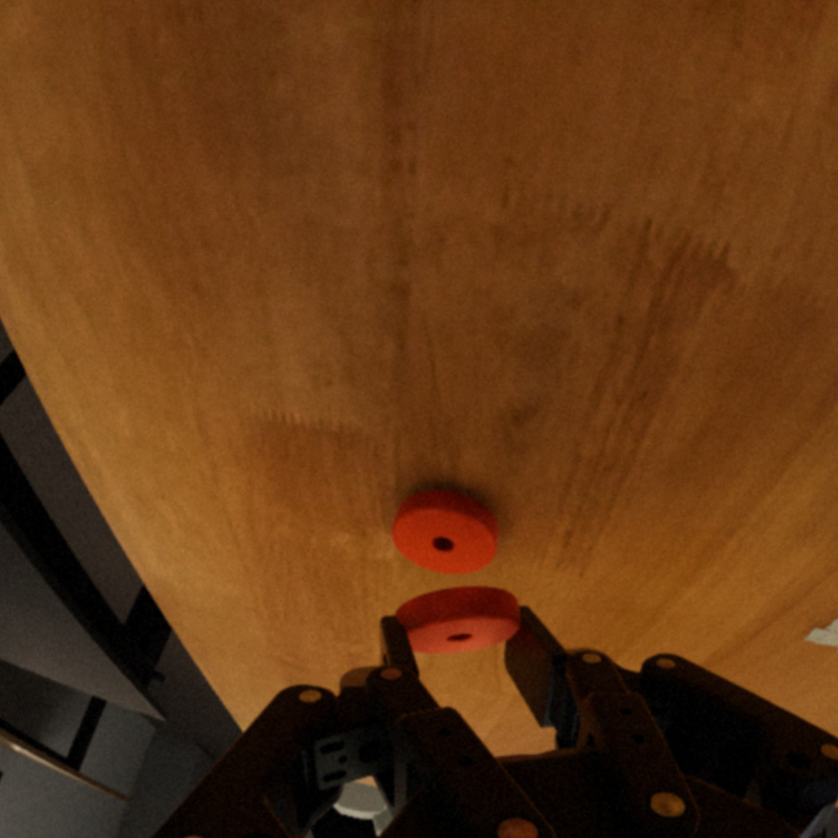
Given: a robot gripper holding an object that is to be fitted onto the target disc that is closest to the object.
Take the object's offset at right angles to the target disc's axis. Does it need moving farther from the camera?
Yes.
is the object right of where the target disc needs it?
yes
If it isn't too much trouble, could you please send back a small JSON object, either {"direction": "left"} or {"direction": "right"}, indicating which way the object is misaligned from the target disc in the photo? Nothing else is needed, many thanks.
{"direction": "right"}
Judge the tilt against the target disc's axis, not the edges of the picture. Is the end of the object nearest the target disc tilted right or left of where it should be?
left
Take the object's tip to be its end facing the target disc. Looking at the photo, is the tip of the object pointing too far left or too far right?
It's pointing too far left.
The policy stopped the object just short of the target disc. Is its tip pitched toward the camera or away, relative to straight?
Its tip is pitched toward the camera.
